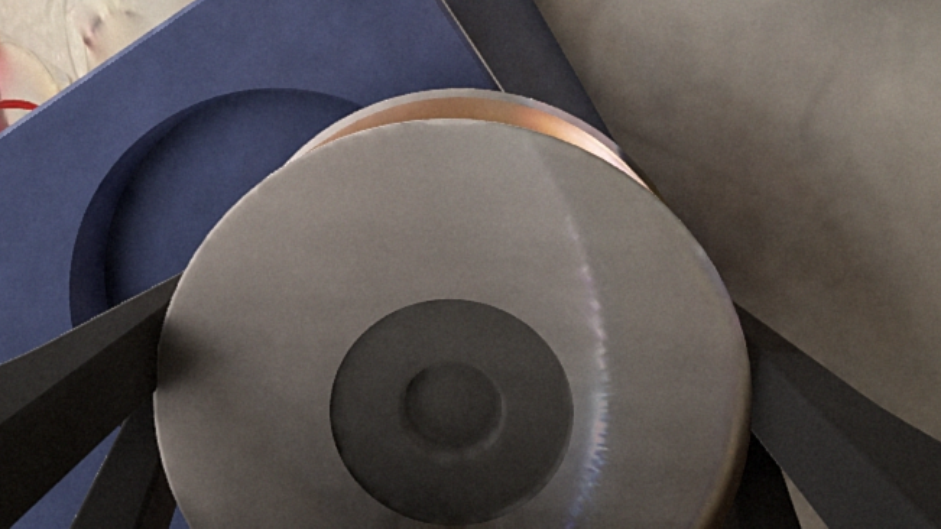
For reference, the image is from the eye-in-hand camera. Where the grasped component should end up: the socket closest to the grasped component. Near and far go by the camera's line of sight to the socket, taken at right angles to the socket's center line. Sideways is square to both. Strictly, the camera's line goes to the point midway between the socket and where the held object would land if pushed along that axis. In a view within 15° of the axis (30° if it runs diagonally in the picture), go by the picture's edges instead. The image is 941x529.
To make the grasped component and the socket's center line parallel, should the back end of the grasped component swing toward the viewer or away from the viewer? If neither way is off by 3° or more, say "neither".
Toward
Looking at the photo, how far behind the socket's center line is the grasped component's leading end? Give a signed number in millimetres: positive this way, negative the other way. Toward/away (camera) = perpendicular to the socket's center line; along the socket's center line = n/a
-15.4
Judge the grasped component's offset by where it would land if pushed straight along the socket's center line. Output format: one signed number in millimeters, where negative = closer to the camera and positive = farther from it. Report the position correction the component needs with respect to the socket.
15.4
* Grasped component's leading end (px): (462, 320)
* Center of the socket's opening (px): (280, 299)
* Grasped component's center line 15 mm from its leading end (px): (456, 368)
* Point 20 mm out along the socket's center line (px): (244, 341)
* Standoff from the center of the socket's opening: 17.1 mm
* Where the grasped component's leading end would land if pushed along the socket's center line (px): (465, 286)
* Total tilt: 5°
